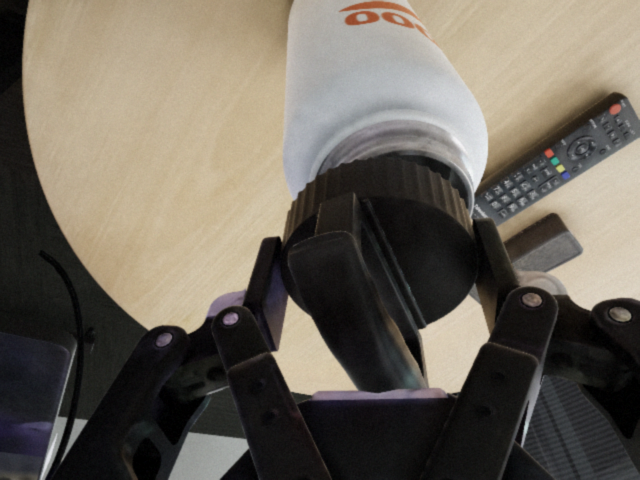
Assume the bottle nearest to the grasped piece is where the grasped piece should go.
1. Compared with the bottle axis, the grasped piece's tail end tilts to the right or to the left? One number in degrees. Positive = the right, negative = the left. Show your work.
Leading end at [375, 235]
50 mm back along its center line: [380, 346]
If it were straight, that would be at [398, 345]
The difference has a component of 17.4 px to the left
At about 3.39 px/mm, that's 17.4 / 3.39 = 5.1 mm
Its tail end leans asin(5.1 / 50) = 6° that way, so its leading end points to the right
So: -6
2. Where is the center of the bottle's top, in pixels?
[398, 215]
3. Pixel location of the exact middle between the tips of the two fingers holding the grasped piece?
[375, 237]
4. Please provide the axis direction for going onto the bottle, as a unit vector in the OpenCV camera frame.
[-0.04, -0.66, 0.75]
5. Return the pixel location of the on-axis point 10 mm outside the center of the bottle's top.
[403, 232]
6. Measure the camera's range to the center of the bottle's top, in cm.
17.5 cm
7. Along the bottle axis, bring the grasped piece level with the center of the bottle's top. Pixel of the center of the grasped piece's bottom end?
[373, 224]
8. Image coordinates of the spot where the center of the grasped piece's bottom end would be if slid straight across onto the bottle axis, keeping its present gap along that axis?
[401, 226]
